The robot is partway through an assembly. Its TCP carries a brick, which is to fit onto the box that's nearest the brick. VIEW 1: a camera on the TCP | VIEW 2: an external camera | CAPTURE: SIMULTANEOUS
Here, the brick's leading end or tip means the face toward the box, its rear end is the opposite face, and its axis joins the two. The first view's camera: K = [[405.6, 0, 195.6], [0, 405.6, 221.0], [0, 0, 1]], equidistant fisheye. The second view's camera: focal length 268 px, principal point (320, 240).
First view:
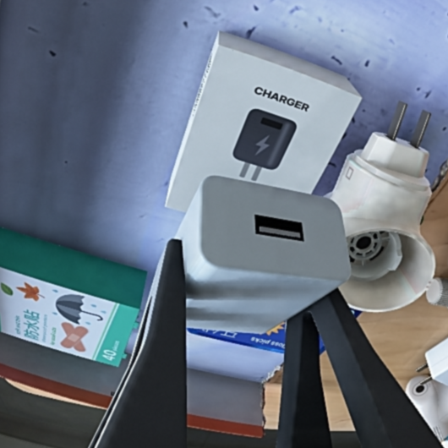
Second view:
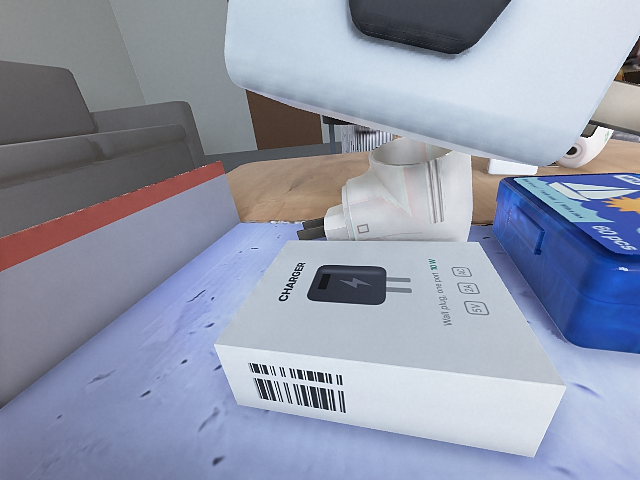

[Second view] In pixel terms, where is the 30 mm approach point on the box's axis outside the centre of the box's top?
(367, 185)
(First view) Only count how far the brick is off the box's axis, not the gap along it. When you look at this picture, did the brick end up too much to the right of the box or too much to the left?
left
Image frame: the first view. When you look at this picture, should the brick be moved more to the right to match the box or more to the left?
right
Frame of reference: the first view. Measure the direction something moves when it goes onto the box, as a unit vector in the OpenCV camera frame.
[0.06, -0.63, 0.78]
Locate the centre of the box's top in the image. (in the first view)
(257, 155)
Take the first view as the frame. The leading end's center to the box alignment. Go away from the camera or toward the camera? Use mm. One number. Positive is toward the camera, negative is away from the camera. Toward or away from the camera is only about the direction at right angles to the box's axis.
0
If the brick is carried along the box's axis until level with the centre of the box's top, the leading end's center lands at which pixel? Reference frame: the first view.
(238, 157)
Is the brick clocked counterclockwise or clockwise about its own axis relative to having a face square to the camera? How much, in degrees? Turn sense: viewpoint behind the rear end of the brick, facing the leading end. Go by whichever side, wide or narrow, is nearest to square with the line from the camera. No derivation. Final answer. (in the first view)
Clockwise, 22 degrees
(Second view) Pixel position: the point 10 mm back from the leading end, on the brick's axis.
(397, 72)
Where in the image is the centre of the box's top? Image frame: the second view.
(370, 283)
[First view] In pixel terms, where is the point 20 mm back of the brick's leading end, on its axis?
(243, 293)
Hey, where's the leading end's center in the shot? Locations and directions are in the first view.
(242, 230)
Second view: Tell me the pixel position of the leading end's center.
(379, 128)
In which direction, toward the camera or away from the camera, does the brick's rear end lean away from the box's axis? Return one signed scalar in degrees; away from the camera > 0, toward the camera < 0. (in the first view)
21
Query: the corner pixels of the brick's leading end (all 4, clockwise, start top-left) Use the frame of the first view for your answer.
(205, 171), (336, 198), (265, 268), (165, 255)
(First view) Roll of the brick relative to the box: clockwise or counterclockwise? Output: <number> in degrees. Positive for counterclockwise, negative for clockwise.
0
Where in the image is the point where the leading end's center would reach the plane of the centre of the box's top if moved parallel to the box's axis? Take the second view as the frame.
(381, 298)
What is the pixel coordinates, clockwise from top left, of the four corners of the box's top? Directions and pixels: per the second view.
(287, 239), (479, 241), (571, 389), (211, 345)
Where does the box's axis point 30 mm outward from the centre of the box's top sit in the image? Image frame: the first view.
(263, 200)
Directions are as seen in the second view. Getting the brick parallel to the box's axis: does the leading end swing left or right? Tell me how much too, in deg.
Right, 19 degrees
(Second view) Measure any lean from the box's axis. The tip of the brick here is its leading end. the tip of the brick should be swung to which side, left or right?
right
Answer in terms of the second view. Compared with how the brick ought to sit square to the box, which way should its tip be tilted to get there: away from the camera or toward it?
Away from the camera
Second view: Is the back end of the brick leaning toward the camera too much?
No
